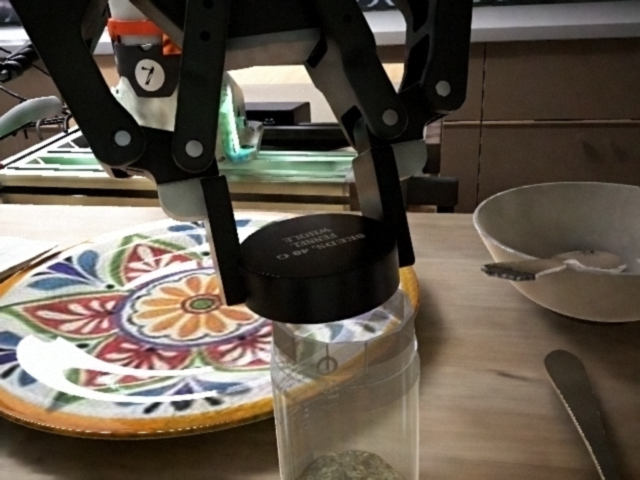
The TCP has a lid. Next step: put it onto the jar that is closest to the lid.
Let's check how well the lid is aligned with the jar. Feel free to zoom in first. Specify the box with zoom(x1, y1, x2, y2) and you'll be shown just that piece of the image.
zoom(220, 70, 580, 430)
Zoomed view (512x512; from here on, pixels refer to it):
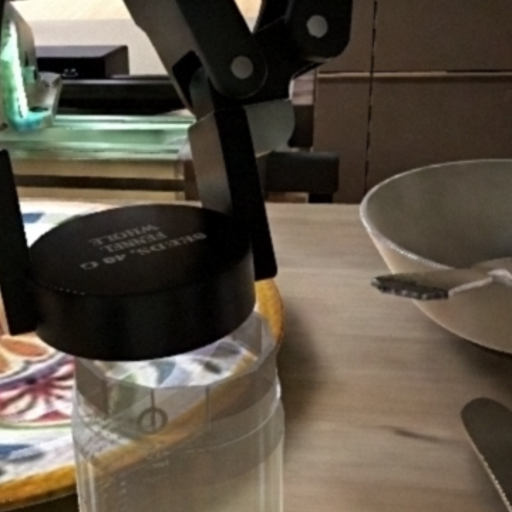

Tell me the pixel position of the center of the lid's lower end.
(142, 303)

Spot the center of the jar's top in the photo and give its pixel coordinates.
(173, 336)

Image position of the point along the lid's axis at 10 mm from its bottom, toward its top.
(137, 259)

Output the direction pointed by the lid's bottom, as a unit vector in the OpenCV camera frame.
[0.10, 0.92, 0.39]

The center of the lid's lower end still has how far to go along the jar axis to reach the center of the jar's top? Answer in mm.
5 mm

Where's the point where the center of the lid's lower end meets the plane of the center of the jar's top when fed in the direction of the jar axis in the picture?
(143, 322)

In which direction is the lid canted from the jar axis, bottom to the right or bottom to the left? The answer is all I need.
right

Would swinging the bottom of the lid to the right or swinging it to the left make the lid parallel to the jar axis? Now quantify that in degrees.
left, 3.0°

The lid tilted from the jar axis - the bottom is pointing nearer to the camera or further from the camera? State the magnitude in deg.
nearer, 0.2°

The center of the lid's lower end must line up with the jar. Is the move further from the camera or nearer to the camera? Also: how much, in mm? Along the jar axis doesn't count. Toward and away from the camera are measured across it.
nearer, 6 mm

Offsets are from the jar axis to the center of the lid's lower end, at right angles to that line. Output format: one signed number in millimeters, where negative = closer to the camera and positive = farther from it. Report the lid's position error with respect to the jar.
6

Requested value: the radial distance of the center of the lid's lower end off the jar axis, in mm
9 mm
